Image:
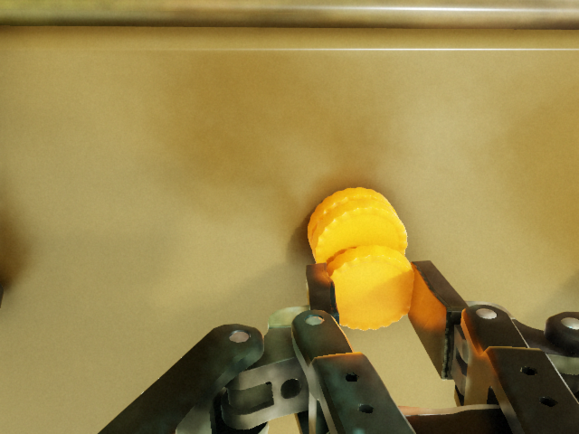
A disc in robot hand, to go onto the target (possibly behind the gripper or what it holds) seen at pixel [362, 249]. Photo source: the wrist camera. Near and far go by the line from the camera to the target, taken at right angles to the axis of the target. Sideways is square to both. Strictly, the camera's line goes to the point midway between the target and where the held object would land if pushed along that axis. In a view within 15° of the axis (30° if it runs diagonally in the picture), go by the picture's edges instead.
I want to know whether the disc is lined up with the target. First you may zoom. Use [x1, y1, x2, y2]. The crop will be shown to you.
[250, 170, 460, 380]
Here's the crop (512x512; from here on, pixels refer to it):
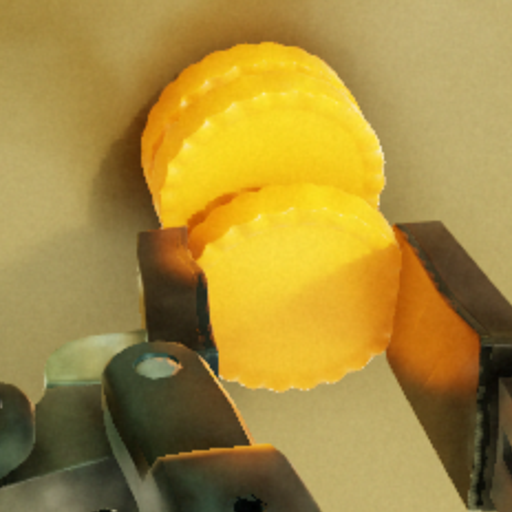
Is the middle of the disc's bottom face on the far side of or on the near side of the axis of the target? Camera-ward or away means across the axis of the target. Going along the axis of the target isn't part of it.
Far side
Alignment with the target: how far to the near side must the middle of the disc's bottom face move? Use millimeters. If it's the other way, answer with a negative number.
11.4
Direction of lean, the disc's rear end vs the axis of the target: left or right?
Left
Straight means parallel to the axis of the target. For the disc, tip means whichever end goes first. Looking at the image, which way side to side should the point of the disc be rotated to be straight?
Left
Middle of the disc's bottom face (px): x=286, y=275
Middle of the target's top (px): x=274, y=195
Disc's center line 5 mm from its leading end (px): x=292, y=297
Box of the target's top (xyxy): [160, 92, 386, 287]
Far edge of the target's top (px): x=314, y=275
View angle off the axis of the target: 37°
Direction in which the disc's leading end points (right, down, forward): [-0.03, -0.51, 0.86]
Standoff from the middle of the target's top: 2.7 mm
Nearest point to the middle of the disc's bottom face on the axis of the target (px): x=279, y=205
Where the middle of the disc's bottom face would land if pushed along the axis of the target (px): x=280, y=263
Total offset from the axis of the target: 11.9 mm
